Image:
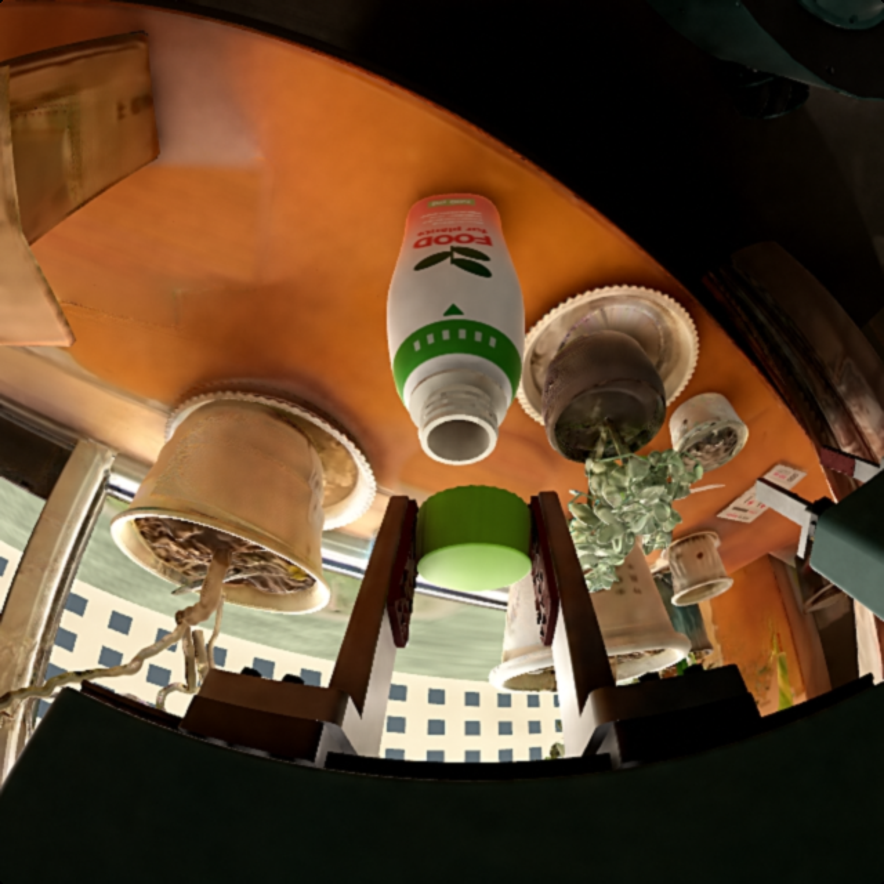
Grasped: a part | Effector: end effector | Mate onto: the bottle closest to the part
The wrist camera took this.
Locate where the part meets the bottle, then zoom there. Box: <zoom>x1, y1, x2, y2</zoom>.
<zoom>340, 390, 590, 640</zoom>
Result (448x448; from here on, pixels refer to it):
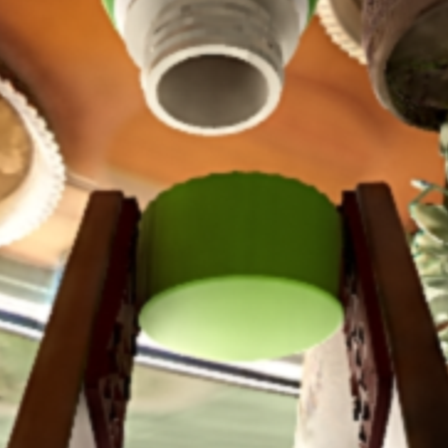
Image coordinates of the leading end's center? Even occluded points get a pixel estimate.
(239, 230)
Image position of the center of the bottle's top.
(212, 93)
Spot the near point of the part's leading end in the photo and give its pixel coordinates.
(239, 170)
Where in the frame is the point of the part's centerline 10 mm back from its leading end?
(240, 287)
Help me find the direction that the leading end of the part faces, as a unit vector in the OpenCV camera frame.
[0.02, -0.74, 0.67]
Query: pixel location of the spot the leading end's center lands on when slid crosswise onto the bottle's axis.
(214, 236)
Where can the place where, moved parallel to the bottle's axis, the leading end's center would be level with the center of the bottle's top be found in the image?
(234, 86)
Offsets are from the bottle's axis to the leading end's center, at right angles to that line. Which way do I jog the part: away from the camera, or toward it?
away
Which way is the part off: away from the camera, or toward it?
toward
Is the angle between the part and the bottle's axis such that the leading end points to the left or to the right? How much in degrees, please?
0°
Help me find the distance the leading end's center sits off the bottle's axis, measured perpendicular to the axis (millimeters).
4
